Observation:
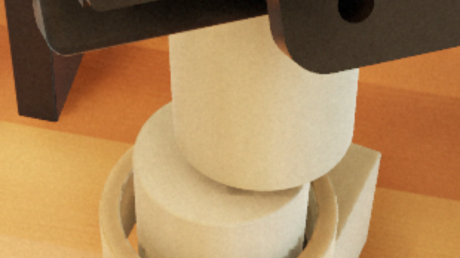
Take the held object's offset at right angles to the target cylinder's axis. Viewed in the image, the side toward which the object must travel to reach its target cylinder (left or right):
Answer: Left

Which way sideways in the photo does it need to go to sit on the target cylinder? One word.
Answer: left

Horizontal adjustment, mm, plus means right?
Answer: -6.4 mm

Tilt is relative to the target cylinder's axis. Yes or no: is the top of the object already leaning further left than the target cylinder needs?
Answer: yes

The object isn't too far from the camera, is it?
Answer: Yes, it is.

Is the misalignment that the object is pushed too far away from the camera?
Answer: Yes

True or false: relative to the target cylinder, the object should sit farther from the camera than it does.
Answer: False

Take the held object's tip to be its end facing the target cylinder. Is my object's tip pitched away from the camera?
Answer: No.
